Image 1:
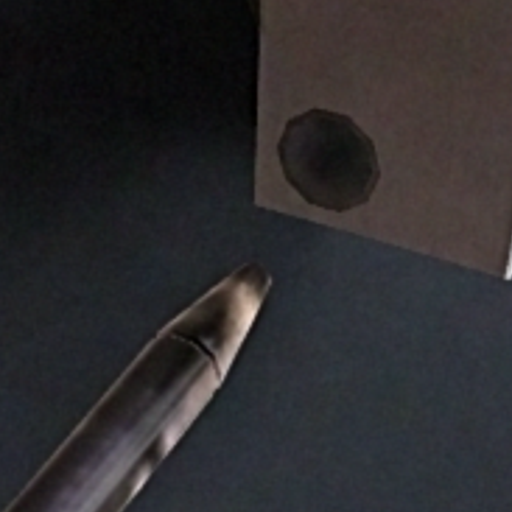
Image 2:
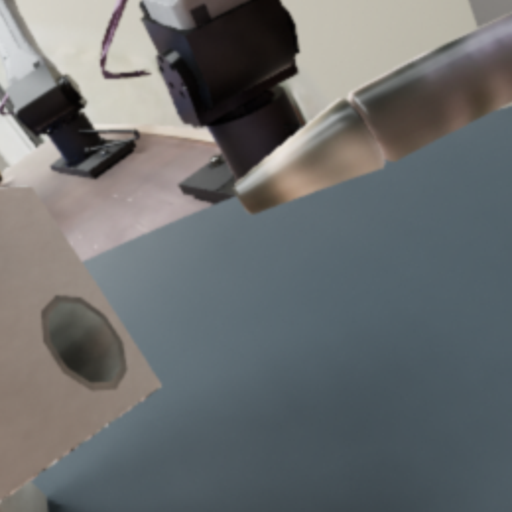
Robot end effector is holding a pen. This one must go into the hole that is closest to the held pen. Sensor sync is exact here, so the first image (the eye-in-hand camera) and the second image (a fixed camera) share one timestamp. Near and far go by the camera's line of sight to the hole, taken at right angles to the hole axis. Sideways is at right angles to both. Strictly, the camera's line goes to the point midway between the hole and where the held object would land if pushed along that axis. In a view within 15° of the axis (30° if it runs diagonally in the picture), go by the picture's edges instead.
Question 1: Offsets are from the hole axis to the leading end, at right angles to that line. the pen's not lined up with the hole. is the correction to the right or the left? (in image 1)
to the left

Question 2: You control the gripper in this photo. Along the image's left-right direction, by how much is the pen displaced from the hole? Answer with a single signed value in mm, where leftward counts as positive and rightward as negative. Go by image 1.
-3 mm

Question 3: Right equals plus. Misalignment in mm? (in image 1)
3 mm

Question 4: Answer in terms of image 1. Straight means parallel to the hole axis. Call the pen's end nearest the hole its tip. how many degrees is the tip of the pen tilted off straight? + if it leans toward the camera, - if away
+10.0°

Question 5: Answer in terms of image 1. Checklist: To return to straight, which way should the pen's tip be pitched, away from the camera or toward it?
The tip should be pitched 10.0° away from the camera.
